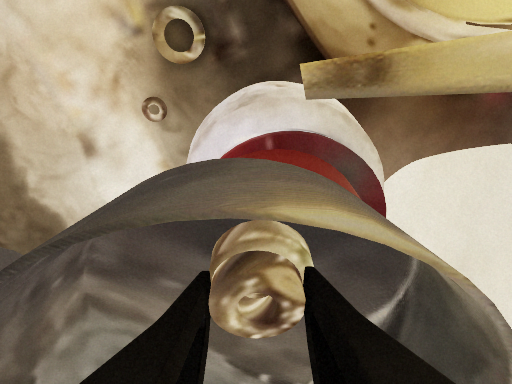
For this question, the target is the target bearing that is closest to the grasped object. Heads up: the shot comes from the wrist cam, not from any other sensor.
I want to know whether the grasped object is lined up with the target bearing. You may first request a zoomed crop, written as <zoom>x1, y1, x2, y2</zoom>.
<zoom>130, 140, 370, 380</zoom>
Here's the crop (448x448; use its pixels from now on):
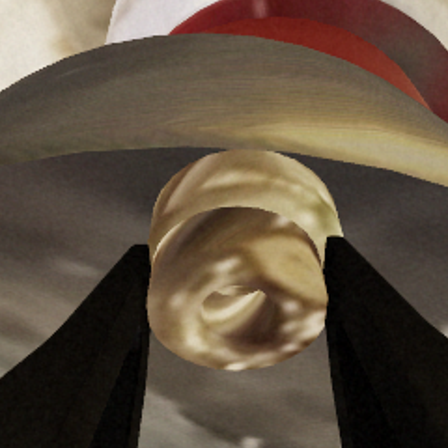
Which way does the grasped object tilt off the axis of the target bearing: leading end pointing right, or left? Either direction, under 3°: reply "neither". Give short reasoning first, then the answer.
Leading end at x=236, y=271
10 mm back along its center line: x=237, y=312
If it were straight, that would be at x=238, y=310
The difference has a component of 0.6 px left
At about 5.37 px/mm, that's 0.6 / 5.37 = 0.1 mm
Its rear end leans asin(0.1 / 10) = 1° that way, so its leading end points right
Answer: neither
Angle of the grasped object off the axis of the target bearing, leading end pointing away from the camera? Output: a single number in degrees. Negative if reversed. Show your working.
Leading end at x=236, y=271
10 mm back along its center line: x=237, y=312
If it were straight, that would be at x=238, y=310
The difference has a component of 1.6 px away from the camera
At about 3.88 px/mm, that's 1.6 / 3.88 = 0.4 mm
Its rear end leans asin(0.4 / 10) = 2° that way, so its leading end points toward the camera
Answer: -2
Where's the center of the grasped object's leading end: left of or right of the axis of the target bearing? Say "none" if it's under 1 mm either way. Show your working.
Leading end at x=236, y=271, target bearing at x=246, y=259
Gap along the axis ≈ 0.9 mm
Pushed straight on, it lands at x=236, y=268
Its miss has a component of 9.7 px left
Scale that way ≈ 4.95 px/mm
Offset = 9.7 / 4.95 = 2.0 mm
Answer: left
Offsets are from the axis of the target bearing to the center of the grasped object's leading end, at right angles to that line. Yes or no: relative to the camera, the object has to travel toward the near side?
Yes
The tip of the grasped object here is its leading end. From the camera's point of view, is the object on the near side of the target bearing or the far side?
The far side.
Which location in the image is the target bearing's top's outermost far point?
x=248, y=330
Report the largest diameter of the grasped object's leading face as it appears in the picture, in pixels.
168
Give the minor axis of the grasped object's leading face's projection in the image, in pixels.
122
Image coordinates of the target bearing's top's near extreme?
x=243, y=177
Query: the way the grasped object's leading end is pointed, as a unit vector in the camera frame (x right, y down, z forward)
[-0.01, -0.49, 0.87]
